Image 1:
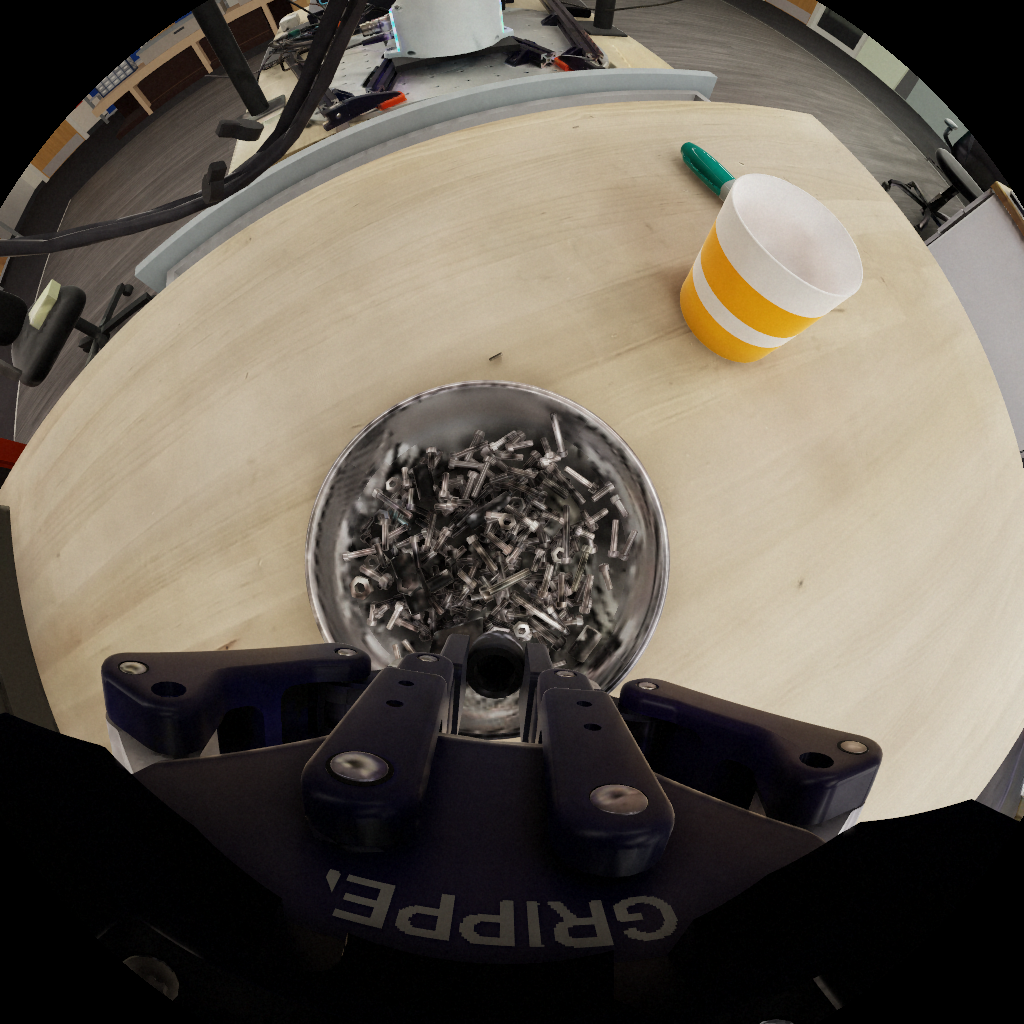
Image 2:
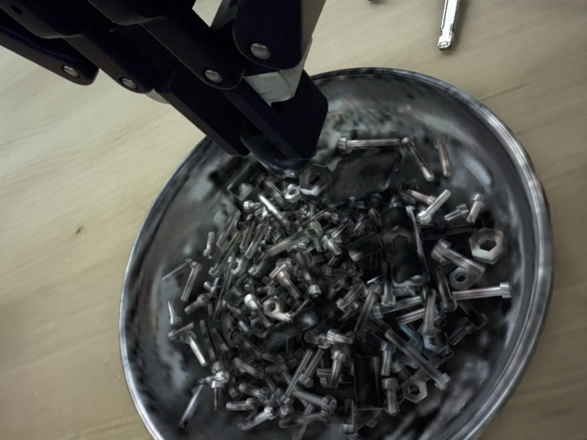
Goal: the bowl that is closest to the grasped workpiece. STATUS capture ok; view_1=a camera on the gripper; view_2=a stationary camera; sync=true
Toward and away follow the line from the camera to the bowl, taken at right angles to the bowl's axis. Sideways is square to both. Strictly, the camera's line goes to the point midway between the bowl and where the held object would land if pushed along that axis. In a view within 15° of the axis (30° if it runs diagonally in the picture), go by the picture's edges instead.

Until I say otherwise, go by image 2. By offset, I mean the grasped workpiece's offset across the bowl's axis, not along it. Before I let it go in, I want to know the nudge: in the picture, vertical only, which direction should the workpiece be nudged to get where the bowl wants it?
Down

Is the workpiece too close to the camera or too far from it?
Too far

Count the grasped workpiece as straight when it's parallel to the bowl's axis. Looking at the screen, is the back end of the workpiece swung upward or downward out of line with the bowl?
upward

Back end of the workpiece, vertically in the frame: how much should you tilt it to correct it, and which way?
3°, down
